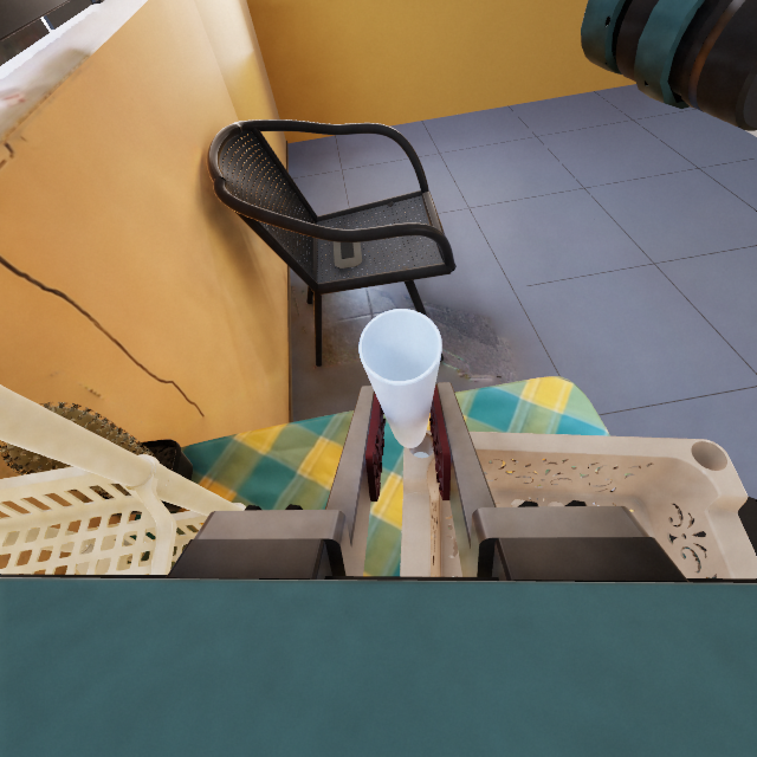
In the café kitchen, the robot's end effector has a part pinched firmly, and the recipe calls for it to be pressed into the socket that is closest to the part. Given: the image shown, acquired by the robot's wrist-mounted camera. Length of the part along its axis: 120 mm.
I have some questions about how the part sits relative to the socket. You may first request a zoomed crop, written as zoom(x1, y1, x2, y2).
zoom(360, 360, 480, 480)
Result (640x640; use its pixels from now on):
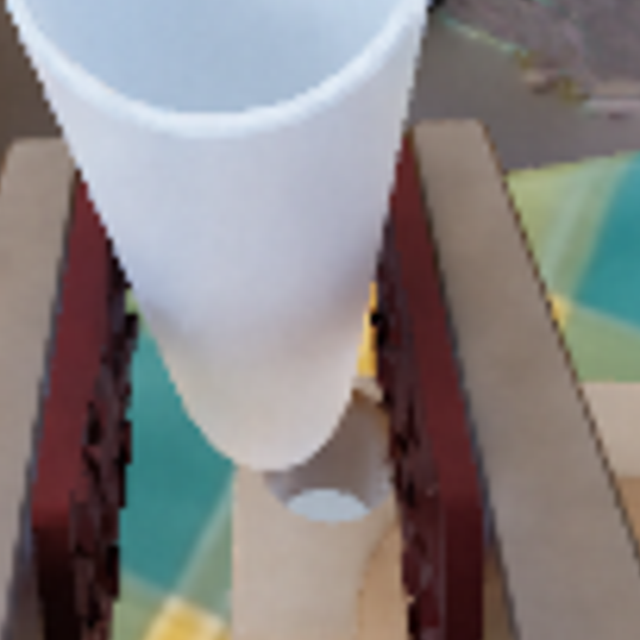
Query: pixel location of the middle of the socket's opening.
[329, 451]
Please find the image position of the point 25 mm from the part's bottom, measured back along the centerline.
[262, 352]
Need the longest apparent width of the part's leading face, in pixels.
148
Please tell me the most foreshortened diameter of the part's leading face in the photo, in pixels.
145
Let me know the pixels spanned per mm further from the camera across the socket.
8.5
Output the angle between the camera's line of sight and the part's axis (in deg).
9
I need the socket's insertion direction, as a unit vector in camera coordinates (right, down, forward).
[0.09, 0.53, 0.84]
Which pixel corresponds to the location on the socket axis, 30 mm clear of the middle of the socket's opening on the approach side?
[335, 338]
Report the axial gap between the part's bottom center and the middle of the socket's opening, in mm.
16
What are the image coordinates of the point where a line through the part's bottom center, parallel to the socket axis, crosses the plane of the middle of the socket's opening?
[268, 453]
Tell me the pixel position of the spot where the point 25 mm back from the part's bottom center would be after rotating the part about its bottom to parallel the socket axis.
[265, 290]
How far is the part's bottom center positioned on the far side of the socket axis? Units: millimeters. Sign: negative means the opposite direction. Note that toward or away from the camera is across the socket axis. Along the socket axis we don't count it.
-1
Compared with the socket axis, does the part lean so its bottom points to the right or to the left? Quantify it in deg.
0 degrees
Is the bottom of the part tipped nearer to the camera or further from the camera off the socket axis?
further
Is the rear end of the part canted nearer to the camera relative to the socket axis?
yes
